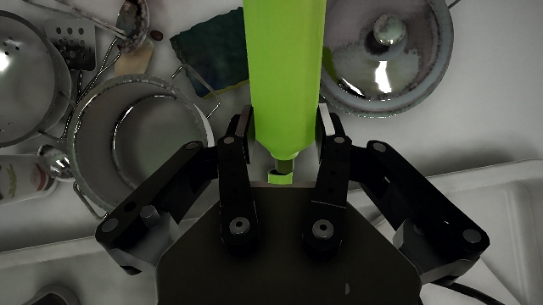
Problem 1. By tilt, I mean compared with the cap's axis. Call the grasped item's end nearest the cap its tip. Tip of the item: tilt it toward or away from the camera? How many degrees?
Toward, 21°
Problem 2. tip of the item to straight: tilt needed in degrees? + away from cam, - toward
-21°
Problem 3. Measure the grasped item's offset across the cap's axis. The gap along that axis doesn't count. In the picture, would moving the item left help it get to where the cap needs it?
Yes
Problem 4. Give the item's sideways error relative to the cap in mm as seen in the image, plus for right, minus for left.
+3.5 mm
